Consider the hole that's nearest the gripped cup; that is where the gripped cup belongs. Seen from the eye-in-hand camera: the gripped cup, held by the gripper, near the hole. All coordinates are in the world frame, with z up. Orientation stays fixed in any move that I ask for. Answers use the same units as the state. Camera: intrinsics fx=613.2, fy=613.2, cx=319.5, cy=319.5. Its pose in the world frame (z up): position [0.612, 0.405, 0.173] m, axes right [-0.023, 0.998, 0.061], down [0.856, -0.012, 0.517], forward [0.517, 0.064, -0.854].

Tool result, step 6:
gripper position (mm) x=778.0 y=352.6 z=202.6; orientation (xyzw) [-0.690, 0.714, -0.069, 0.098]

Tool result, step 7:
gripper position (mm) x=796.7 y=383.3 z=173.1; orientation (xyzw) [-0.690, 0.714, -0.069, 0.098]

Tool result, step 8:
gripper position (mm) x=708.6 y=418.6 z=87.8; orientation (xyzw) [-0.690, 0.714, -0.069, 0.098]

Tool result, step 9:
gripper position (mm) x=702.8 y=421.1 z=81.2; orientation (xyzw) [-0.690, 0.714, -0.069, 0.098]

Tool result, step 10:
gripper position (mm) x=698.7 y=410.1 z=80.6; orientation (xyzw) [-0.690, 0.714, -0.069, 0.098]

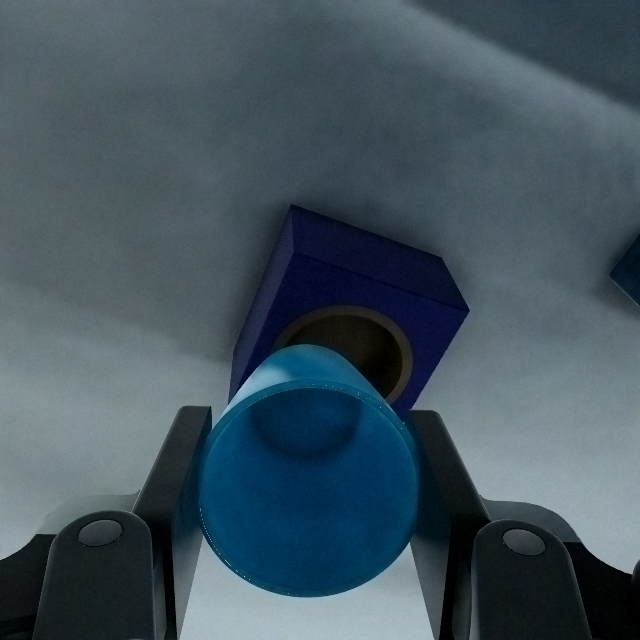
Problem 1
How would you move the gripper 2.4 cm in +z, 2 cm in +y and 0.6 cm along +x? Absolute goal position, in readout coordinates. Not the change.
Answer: x=704.7 y=430.1 z=104.6
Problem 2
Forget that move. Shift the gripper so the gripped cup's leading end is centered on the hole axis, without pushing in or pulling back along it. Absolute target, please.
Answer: x=698.6 y=420.5 z=80.6
